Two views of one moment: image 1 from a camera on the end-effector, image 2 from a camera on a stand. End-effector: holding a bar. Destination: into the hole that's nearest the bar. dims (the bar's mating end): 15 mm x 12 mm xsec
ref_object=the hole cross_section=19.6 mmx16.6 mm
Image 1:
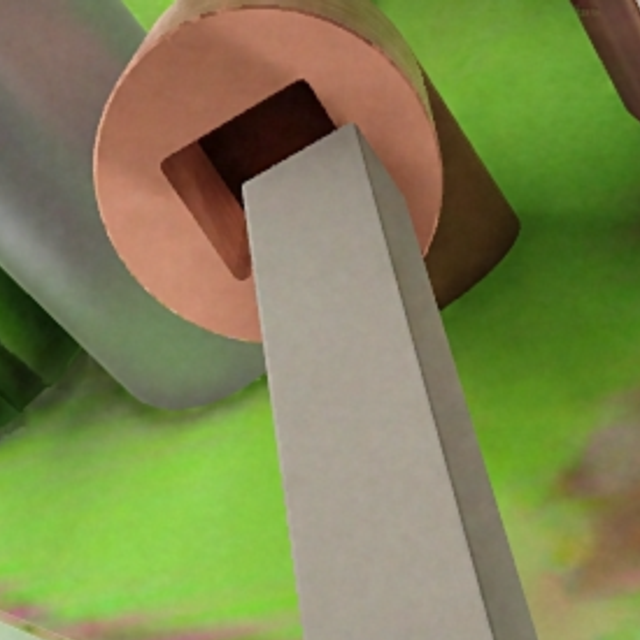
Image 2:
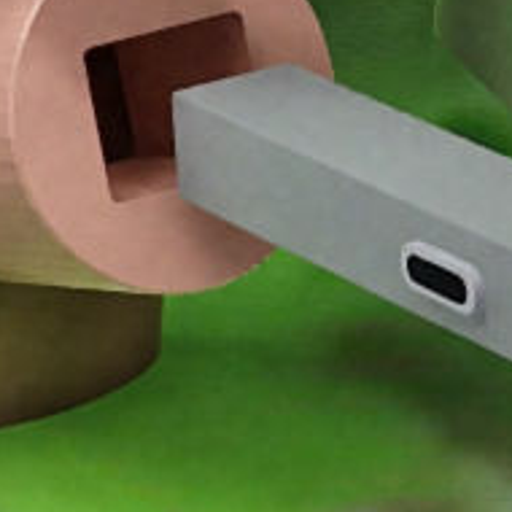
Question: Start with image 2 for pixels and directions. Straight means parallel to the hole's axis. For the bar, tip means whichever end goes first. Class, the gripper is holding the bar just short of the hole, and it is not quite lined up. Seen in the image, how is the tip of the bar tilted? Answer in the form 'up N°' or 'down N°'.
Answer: up 13°

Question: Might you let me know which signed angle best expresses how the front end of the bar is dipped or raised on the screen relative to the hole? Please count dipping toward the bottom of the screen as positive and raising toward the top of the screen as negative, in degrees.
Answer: -13°

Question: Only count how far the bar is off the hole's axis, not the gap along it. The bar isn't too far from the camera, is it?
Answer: Yes, it is.

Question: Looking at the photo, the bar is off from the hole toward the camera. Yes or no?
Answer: No

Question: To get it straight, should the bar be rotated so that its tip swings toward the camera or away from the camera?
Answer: Away from the camera

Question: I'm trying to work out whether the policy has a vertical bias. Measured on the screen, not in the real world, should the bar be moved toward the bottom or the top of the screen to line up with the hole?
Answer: Top

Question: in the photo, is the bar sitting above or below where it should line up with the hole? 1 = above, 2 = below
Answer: 2
